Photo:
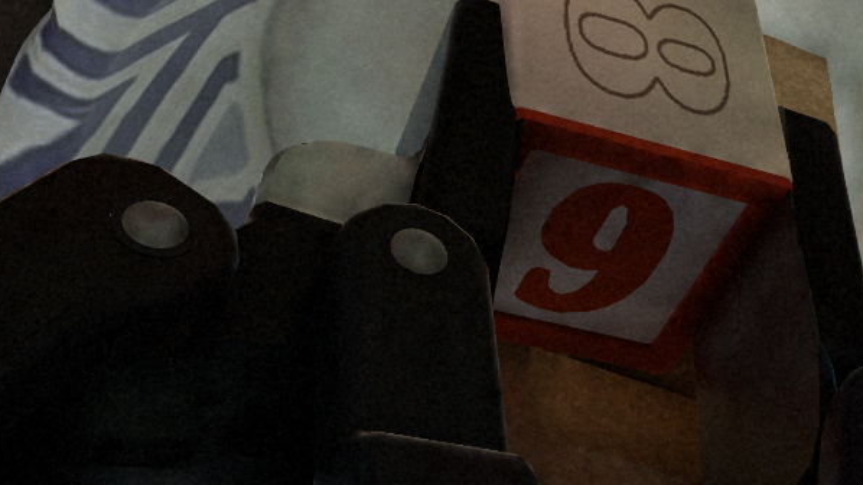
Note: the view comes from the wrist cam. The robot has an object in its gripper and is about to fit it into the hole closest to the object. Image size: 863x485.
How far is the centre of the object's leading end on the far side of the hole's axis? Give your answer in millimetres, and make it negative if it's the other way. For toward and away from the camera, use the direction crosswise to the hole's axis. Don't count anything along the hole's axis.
1.4
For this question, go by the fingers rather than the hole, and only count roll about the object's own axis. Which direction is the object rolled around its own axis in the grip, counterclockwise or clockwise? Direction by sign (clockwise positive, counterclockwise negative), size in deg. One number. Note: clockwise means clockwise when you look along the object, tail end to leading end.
-8
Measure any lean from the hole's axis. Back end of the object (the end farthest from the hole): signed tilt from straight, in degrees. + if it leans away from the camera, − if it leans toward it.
-5°
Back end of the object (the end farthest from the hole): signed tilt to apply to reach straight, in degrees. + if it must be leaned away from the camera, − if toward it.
5°
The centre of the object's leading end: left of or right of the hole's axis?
Left
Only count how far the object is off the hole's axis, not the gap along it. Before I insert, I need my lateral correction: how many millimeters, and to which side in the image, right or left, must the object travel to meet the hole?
18.4 mm, right
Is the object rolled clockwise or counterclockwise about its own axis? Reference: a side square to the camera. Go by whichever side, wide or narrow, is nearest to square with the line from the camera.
Counterclockwise
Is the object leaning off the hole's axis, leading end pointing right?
No
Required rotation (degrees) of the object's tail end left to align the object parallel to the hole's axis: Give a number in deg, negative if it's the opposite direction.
2
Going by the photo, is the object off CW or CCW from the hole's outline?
It's off 8° CCW.
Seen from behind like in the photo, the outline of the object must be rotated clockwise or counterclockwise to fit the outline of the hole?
clockwise
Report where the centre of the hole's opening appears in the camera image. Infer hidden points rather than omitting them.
[662, 362]
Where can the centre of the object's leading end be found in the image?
[533, 240]
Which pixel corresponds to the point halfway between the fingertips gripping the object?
[608, 134]
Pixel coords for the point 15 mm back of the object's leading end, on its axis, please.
[589, 144]
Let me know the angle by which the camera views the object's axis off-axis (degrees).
48
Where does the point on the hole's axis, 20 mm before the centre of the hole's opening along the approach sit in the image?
[746, 229]
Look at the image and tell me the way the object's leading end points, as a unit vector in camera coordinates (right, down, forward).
[-0.42, 0.70, 0.58]
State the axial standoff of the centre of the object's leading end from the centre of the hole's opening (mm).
4.1
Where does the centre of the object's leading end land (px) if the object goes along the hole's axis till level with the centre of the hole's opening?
[519, 267]
